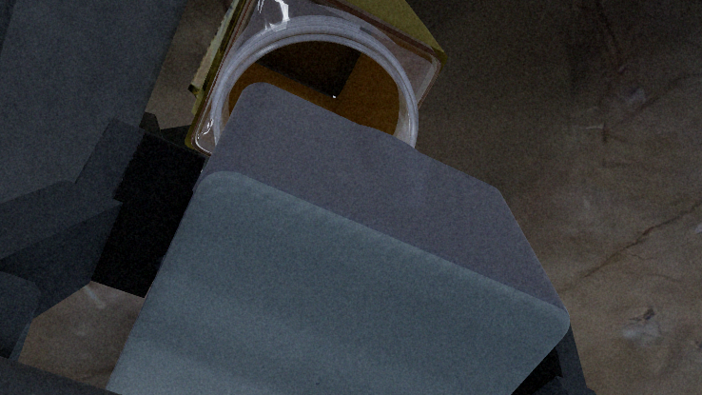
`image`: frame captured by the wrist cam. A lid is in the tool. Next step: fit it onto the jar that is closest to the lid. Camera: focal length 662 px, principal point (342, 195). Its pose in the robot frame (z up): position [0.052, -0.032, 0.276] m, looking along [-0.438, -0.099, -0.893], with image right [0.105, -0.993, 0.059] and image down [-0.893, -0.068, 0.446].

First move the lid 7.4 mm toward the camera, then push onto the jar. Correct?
Not yet. Swing the lid's back end 3° right and 5° toward the camera, pivoting on its leading end. Then make that move, and guide it straight on.
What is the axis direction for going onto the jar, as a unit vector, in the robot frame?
[0.00, 0.00, -1.00]
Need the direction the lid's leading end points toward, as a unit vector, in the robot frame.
[0.09, -0.04, -0.99]
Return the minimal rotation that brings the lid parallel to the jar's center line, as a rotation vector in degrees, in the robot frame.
[3, 5, 0]
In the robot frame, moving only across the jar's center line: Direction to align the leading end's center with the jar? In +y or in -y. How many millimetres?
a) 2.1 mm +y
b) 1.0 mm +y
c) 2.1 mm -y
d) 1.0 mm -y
b
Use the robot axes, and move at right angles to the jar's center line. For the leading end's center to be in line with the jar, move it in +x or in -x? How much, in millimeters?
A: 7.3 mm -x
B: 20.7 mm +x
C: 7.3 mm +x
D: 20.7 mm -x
C
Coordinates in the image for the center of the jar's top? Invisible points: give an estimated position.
(316, 136)
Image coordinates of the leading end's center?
(322, 244)
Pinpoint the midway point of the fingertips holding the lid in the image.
(339, 241)
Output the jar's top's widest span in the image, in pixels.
205 px
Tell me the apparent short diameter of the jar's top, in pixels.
190 px
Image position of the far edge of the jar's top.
(321, 226)
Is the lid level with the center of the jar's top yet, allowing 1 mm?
no
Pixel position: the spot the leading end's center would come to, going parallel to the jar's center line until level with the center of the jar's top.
(317, 165)
